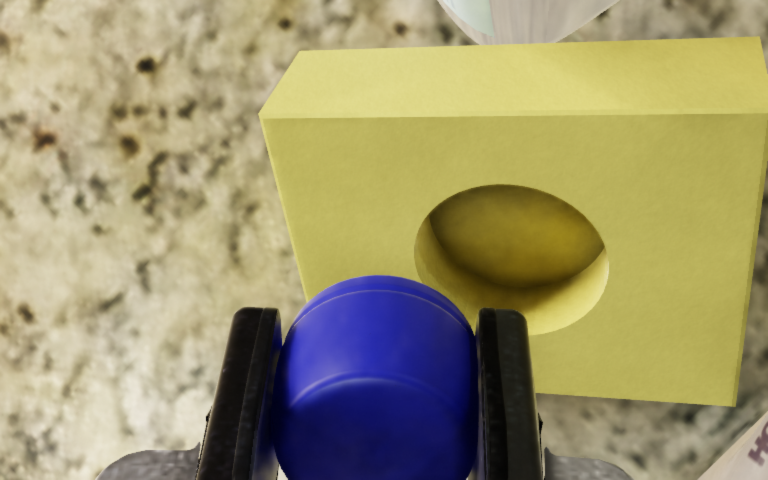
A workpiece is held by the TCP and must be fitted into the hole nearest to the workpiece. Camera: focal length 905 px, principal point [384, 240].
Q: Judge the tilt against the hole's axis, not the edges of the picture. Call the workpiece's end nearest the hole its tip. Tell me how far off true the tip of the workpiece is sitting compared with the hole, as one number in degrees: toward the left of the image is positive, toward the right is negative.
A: 9.1°

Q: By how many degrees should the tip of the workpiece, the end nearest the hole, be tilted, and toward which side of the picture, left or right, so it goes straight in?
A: 9.1° to the right

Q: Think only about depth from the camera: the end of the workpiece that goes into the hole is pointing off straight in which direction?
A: Away from the camera

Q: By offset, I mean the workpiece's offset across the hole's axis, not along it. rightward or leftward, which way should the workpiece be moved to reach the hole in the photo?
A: rightward

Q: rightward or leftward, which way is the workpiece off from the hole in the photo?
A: leftward

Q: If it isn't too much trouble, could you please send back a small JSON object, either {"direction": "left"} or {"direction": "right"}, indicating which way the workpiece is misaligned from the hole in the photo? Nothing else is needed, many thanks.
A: {"direction": "left"}
